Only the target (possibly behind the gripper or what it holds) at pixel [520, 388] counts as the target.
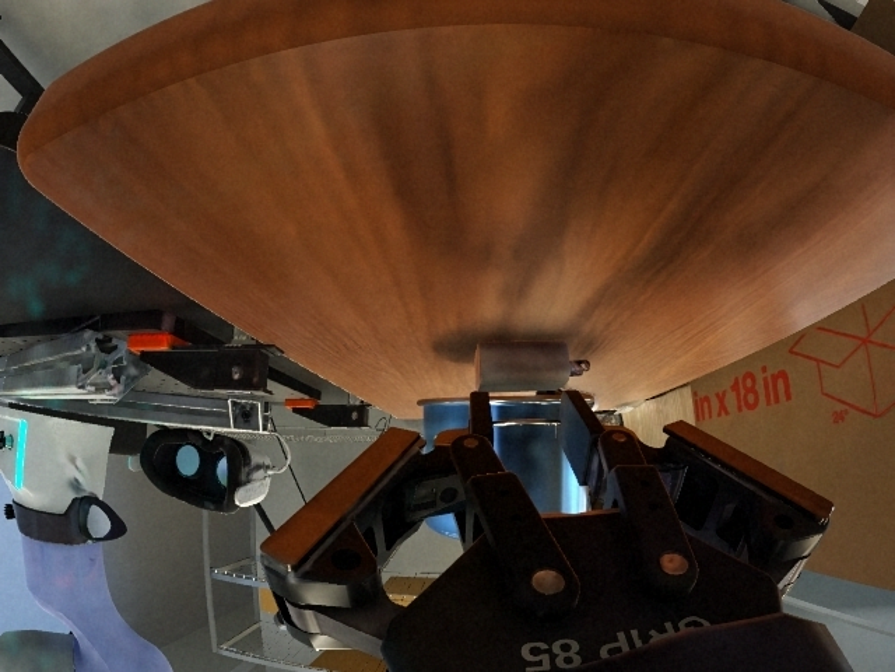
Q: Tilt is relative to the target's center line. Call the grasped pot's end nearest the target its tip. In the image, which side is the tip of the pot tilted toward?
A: Right

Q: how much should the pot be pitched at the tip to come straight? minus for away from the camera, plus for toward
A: -6°

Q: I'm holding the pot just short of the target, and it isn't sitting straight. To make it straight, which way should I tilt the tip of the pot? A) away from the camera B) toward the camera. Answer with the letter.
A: A

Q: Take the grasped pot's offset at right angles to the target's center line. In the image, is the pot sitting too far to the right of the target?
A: No
